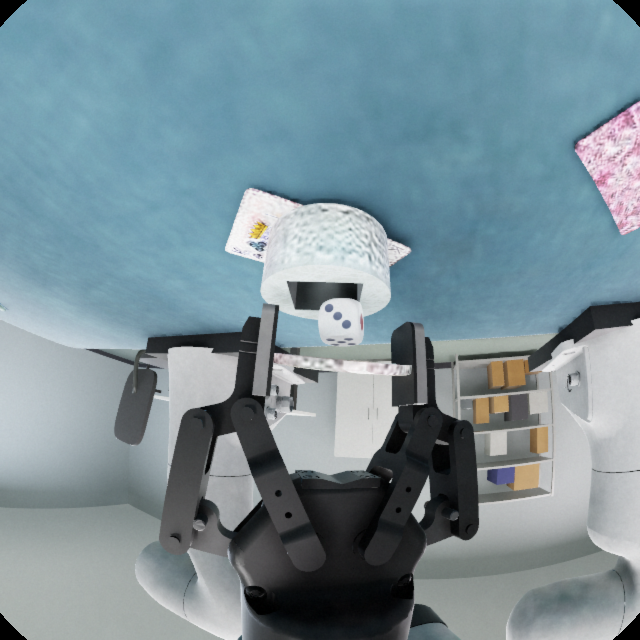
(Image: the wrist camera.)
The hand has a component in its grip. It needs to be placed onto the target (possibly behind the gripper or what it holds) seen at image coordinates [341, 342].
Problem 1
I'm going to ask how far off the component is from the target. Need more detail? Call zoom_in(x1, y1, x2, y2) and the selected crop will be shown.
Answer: zoom_in(240, 240, 440, 440)
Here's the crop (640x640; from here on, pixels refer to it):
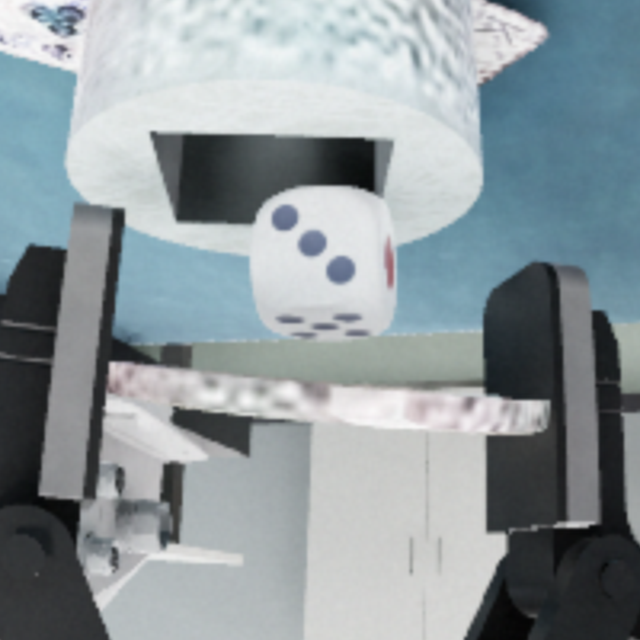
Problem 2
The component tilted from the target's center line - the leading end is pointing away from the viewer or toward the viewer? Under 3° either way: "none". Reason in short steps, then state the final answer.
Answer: If it were straight, the component would be seen about 78° from end-on
It's seen about 90° from end-on
Its rear end leans 90 - 78 = 12° away from the viewer, so its leading end points toward the viewer
Answer: Toward
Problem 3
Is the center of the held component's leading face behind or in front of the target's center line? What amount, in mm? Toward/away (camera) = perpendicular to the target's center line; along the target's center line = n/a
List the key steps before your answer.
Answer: Leading end at (325, 382), target at (324, 327)
Gap along the axis ≈ 7.6 mm
Pushed straight on, it lands at (327, 328)
Its miss has a component of 0.9 px away from the viewer
Scale that way ≈ 2.01 px/mm
Offset = 0.9 / 2.01 = 0.4 mm
Answer: Behind, 0.4 mm
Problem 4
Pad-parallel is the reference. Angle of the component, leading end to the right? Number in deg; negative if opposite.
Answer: 0
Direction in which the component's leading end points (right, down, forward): [0.10, -0.99, 0.12]
